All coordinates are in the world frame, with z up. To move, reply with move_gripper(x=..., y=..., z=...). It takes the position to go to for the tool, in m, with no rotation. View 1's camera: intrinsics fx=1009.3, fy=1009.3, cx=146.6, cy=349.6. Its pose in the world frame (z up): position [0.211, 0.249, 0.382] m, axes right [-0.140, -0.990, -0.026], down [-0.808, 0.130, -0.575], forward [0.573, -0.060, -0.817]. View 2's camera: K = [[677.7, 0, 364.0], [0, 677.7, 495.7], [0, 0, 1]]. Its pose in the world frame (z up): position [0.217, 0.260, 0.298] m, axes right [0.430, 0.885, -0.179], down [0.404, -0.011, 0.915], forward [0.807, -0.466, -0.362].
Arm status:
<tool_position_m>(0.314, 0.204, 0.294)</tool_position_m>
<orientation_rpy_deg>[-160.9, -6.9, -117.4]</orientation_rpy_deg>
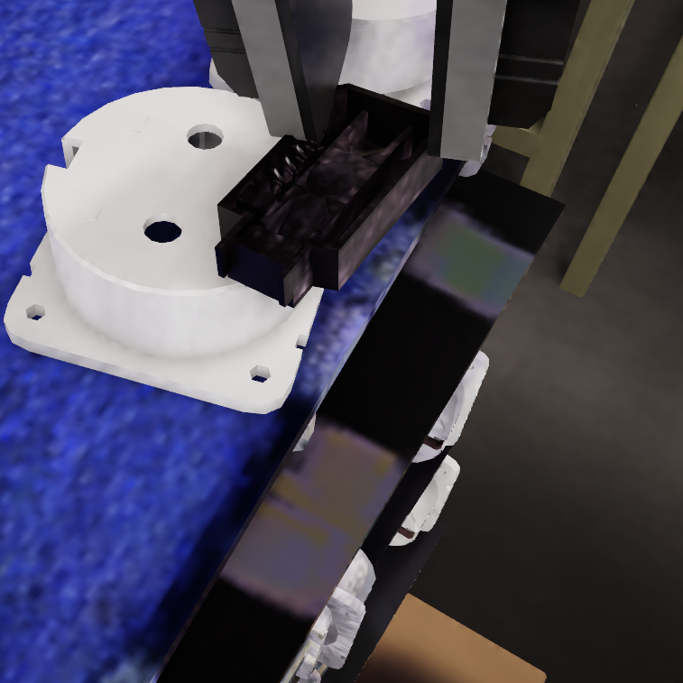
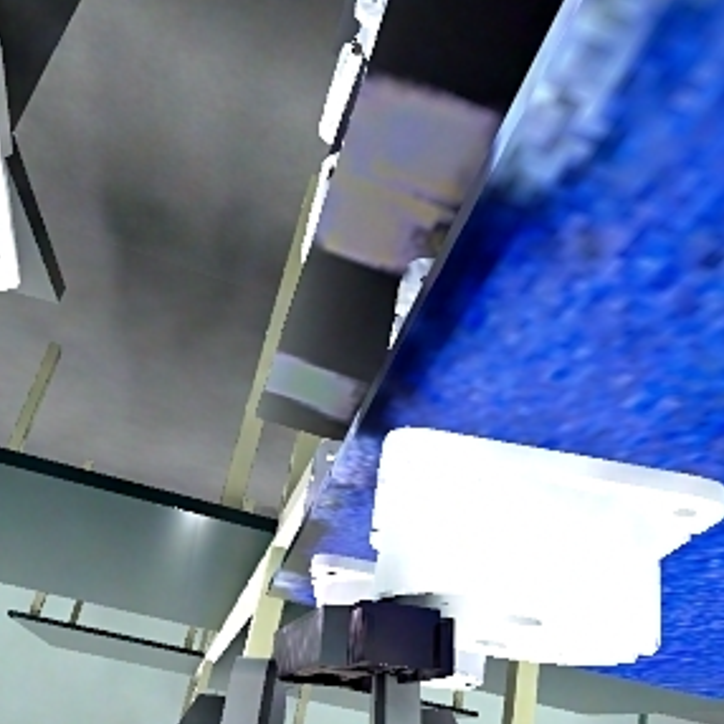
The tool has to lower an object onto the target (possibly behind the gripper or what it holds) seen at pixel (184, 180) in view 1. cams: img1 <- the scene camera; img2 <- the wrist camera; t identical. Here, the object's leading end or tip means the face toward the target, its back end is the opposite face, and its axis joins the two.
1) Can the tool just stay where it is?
move_gripper(x=0.314, y=0.204, z=0.294)
